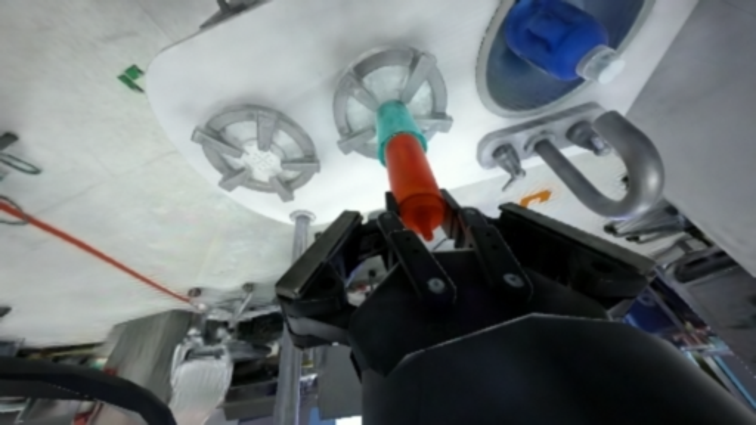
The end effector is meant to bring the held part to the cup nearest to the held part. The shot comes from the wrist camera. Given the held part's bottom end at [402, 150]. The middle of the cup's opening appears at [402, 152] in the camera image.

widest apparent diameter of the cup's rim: 48 px
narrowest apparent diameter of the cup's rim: 37 px
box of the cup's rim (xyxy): [379, 132, 426, 170]
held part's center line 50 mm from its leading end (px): [411, 180]
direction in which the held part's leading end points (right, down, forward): [-0.05, -0.66, 0.75]
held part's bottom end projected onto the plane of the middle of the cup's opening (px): [402, 148]

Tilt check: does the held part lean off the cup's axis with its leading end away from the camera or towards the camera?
away

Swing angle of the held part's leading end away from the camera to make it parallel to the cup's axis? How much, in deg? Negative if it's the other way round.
-12
